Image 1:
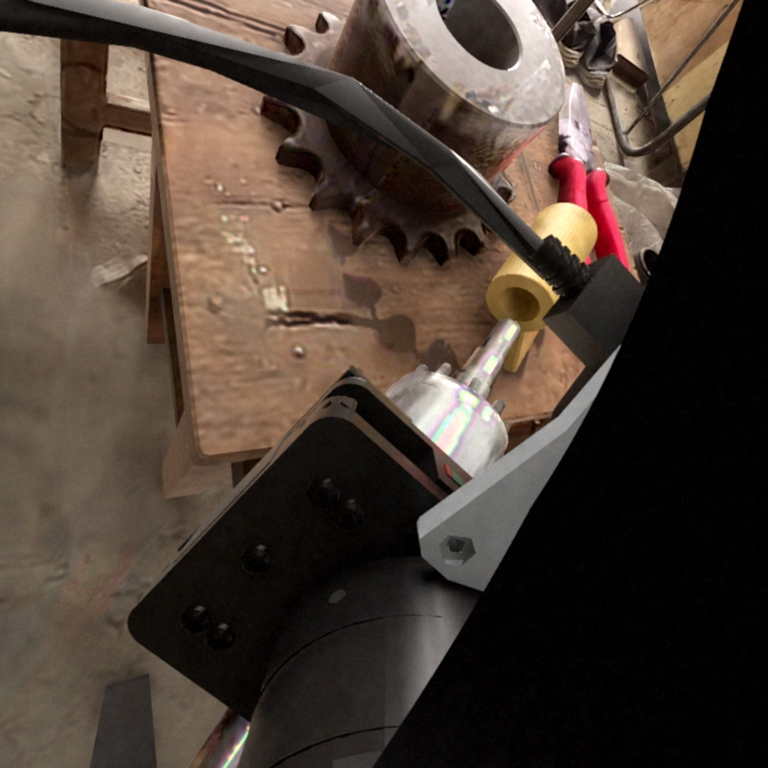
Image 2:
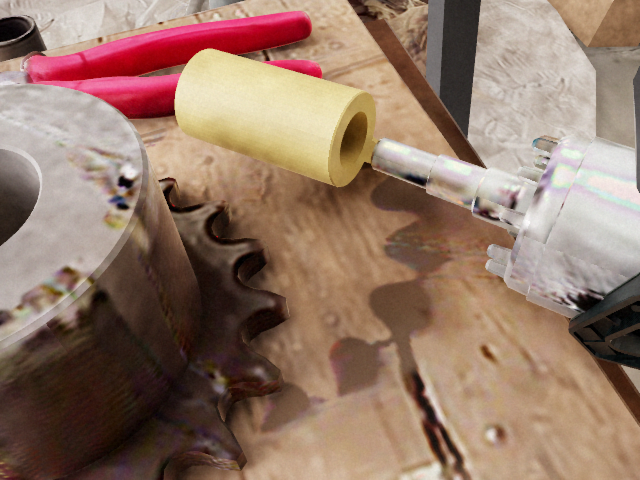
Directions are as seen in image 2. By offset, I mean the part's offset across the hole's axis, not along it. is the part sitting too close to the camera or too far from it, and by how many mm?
too far from the camera, 8.9 mm

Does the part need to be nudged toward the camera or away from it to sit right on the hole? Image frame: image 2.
Toward it

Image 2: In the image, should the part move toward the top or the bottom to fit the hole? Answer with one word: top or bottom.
top

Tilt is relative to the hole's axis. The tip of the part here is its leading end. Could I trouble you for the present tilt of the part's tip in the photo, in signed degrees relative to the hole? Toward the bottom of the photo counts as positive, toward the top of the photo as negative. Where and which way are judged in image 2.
-3°

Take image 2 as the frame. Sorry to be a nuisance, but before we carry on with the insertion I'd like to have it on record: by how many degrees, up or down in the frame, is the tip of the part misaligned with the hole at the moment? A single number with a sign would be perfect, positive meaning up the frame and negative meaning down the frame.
+3°

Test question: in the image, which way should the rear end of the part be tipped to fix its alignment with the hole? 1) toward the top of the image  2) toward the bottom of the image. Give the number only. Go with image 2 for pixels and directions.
1

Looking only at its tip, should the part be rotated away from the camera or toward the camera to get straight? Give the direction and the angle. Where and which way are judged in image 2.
Away from the camera, 3°

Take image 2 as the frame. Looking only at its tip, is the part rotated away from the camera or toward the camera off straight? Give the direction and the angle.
Toward the camera, 3°

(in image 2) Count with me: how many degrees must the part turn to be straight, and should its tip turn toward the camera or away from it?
3 degrees, away from the camera.
